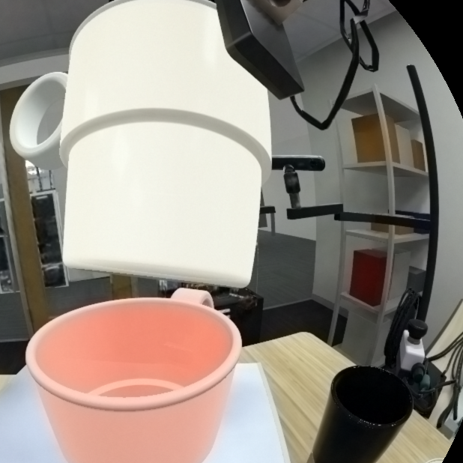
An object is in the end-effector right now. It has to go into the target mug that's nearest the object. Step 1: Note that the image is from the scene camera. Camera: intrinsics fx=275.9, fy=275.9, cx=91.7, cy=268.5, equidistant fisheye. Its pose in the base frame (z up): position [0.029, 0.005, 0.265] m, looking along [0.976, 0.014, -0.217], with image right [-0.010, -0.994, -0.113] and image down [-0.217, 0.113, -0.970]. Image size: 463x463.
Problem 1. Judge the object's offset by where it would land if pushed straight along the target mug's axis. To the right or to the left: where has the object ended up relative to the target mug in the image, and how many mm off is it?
To the right, 7 mm

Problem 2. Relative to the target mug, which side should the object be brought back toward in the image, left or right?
Left

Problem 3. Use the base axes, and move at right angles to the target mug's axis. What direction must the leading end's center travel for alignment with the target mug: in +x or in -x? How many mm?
6 mm +x

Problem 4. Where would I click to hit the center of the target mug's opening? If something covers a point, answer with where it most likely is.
(132, 333)

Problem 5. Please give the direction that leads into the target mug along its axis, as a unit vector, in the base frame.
[0.00, 0.00, -1.00]

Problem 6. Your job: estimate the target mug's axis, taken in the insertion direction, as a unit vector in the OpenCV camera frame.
[0.11, 0.97, 0.22]

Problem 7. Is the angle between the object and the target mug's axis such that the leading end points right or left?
Left

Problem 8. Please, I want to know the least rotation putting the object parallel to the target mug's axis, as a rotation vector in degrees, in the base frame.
[-13, -14, 0]

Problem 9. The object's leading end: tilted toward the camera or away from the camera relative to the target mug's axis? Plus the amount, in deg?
16 degrees toward

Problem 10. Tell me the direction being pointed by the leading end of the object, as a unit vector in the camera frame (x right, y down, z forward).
[-0.12, 0.99, -0.02]

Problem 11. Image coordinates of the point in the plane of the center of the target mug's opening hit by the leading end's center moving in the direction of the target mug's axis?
(158, 339)

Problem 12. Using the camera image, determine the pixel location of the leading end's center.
(155, 278)

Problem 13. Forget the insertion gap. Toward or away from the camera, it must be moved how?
Away from the camera

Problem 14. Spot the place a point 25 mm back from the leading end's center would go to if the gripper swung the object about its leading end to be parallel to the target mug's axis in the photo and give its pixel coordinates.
(146, 177)

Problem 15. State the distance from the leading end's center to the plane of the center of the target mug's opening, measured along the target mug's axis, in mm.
17
